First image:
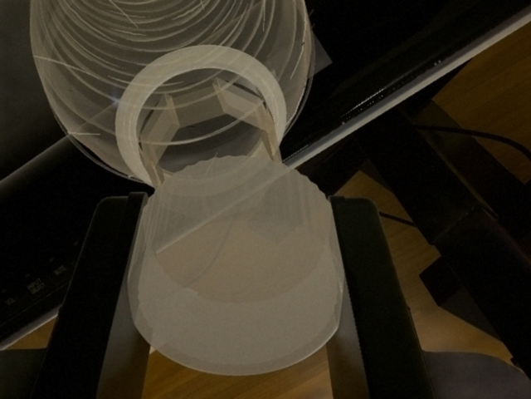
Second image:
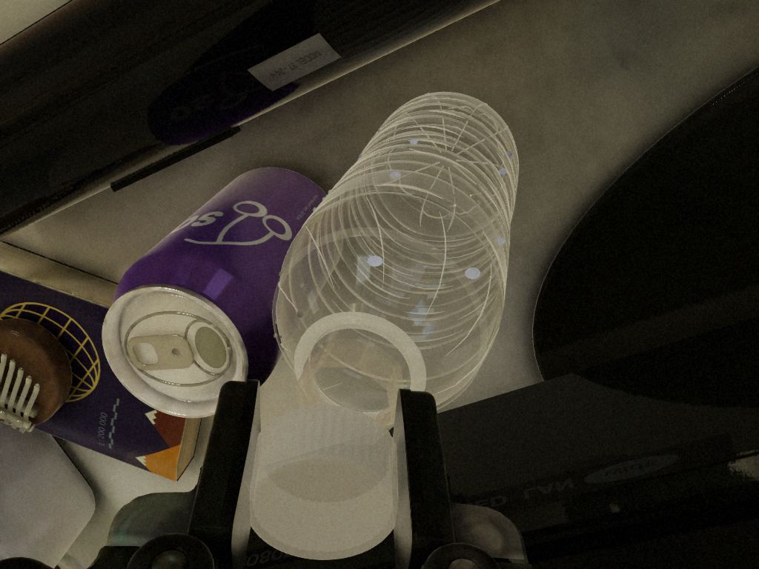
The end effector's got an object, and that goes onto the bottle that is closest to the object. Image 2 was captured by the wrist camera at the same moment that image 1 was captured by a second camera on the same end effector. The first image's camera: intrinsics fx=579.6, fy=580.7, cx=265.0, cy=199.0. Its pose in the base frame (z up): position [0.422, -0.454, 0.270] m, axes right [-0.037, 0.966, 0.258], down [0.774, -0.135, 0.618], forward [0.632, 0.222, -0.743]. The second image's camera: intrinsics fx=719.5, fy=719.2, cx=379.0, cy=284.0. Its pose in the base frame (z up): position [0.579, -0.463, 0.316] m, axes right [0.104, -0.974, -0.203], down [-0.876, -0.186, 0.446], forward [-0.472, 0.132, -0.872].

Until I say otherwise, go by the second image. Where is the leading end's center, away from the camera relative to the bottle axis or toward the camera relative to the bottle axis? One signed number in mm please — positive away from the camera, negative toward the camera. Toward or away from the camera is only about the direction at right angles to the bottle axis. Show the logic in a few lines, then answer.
The second image: leading end at [325, 458], bottle at [346, 404]
The first image: leading end at [238, 240], bottle at [216, 167]
Let g be the gap along the axis, d the offset away from the second image's camera, and s the offset to the right in the second image
s ≈ 0.3 mm
In the second image it looks 11.3 mm out along the axis: 0.63 g + 0.78 d = 11.3
In the first image it looks 11.1 mm out along the axis: 0.61 g - 0.71 d - 0.36 s = 11.1
Solving: g = 18.2 mm, d = -0.2 mm
Answer: -0.2

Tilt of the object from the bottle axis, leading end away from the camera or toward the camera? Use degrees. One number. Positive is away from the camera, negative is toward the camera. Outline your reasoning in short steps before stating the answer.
Leading end at [325, 458]
10 mm back along its center line: [323, 498]
If it were straight, that would be at [311, 493]
The difference has a component of 0.9 px away from the camera
At about 3.86 px/mm, that's 0.9 / 3.86 = 0.2 mm
Its back end leans asin(0.2 / 10) = 1° that way, so its leading end points toward the camera
Answer: -1
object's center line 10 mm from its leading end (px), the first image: [238, 288]
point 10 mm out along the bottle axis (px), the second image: [334, 433]
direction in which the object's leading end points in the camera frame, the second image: [-0.02, -0.54, 0.84]
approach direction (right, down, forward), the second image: [0.20, -0.45, 0.87]
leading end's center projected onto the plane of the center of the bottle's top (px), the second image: [347, 404]
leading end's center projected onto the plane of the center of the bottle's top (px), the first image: [214, 168]

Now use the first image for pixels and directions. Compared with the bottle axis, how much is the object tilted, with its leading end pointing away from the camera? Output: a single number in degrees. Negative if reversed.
8

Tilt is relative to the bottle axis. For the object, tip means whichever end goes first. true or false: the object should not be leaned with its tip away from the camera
true
